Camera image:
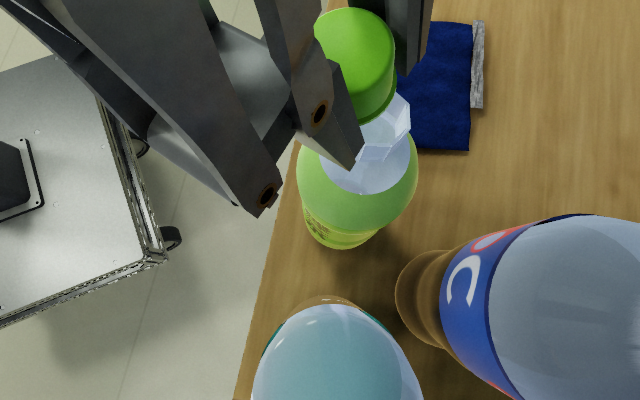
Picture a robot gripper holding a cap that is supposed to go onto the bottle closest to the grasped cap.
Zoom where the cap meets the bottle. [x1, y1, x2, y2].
[250, 0, 440, 190]
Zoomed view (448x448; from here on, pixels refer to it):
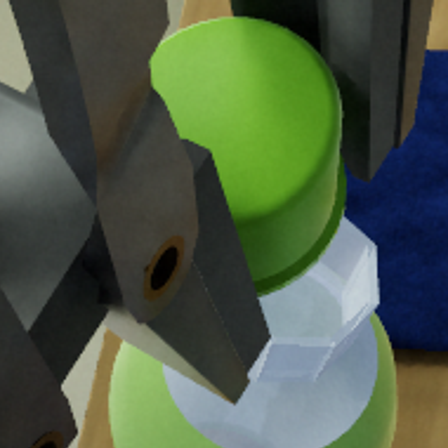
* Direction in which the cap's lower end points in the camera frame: [0.16, 0.13, 0.98]
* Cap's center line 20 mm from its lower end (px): (224, 128)
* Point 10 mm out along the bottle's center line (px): (311, 243)
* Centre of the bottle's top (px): (300, 272)
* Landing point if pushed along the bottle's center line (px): (231, 229)
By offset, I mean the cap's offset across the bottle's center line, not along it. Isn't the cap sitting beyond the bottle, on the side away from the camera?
Yes
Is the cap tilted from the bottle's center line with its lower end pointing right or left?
Right
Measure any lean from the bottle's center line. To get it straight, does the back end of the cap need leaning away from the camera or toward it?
Away from the camera
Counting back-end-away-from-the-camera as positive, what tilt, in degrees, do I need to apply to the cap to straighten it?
7.5 degrees
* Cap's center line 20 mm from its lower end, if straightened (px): (250, 114)
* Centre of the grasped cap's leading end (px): (236, 197)
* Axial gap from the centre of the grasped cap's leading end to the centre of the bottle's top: 9.8 mm
